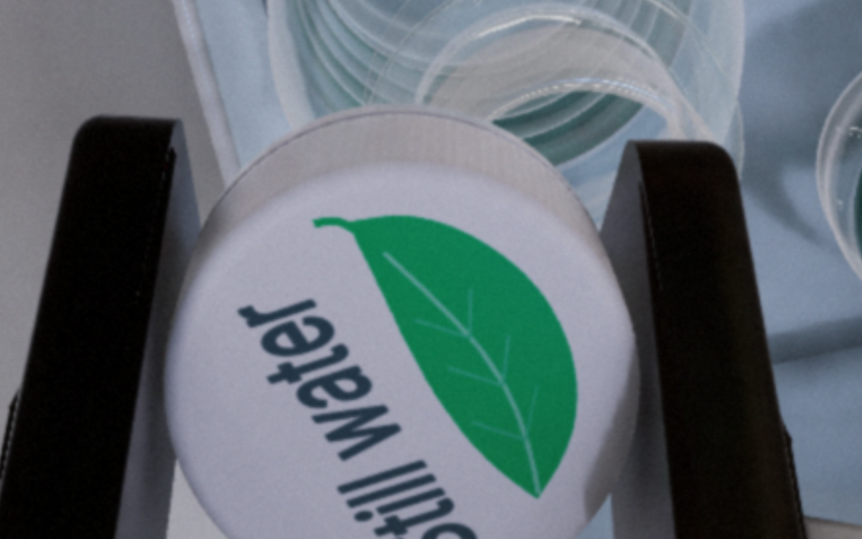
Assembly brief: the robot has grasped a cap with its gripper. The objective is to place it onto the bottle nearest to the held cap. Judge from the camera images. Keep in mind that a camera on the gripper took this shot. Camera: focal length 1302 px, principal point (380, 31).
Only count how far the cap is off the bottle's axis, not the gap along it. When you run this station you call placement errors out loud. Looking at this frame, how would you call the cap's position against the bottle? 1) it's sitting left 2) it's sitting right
1
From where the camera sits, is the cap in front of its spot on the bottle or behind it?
behind
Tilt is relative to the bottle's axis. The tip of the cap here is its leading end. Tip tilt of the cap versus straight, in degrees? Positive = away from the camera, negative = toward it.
+5°
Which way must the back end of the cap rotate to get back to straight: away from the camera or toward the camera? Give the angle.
Away from the camera, 5°
